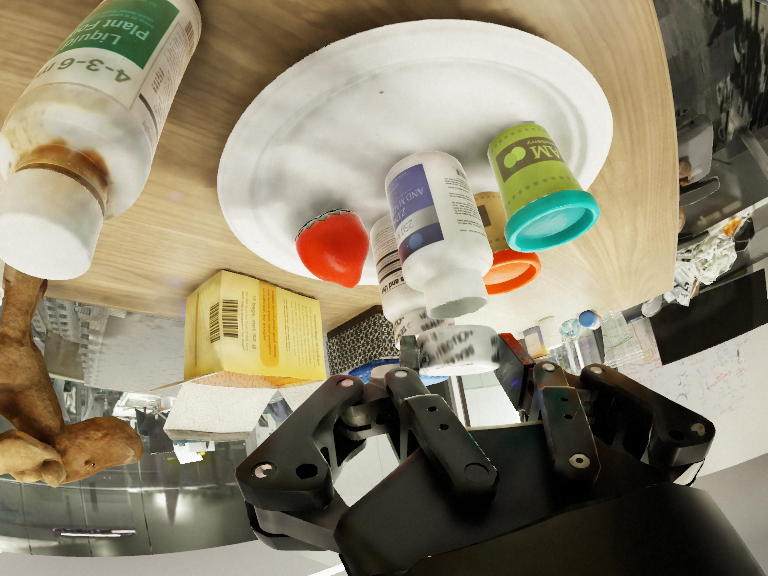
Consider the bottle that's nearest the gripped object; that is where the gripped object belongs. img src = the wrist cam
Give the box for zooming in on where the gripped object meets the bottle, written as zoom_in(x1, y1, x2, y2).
zoom_in(400, 270, 530, 400)
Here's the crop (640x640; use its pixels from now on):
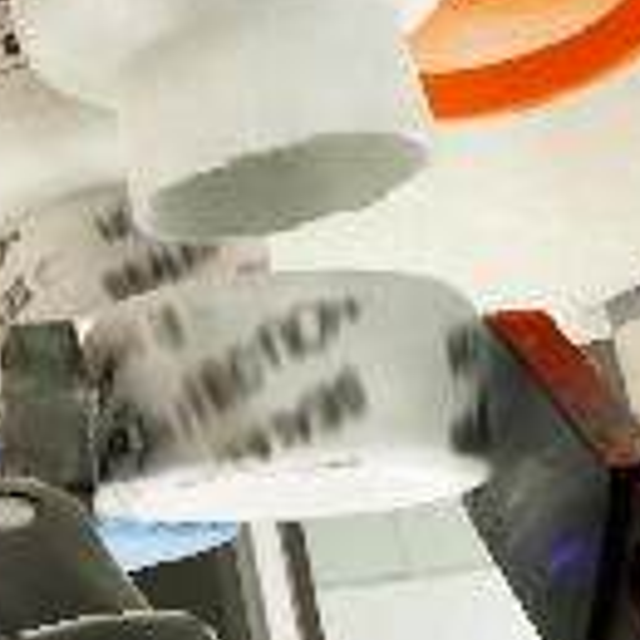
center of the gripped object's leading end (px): (279, 315)
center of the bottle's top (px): (288, 190)
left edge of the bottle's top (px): (133, 227)
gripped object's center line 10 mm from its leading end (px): (285, 417)
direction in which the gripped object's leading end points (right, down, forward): [-0.01, -0.93, 0.35]
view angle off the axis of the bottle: 74 degrees
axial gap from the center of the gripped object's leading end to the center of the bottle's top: 12 mm
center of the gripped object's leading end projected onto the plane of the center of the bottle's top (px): (254, 203)
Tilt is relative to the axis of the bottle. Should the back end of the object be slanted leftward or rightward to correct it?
It should be slanted rightward.
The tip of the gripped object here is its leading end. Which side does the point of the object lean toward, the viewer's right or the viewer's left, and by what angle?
The viewer's right, 8°
